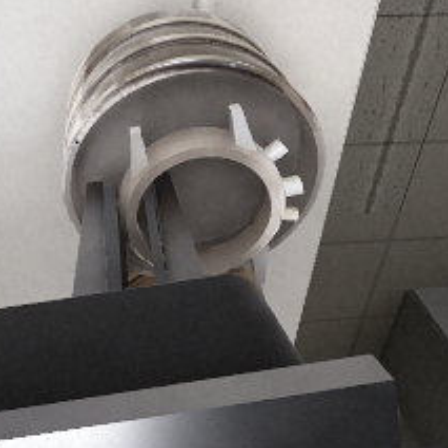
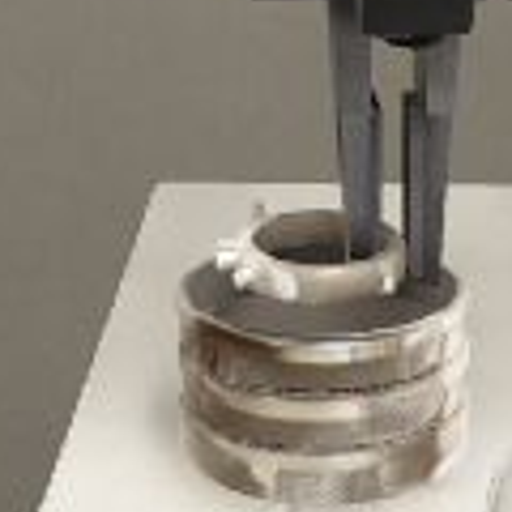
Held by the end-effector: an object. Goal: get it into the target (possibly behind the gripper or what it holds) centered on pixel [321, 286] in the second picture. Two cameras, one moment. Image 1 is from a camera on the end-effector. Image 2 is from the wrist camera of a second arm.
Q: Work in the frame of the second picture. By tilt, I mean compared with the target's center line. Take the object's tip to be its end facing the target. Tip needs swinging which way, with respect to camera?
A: Toward the camera.
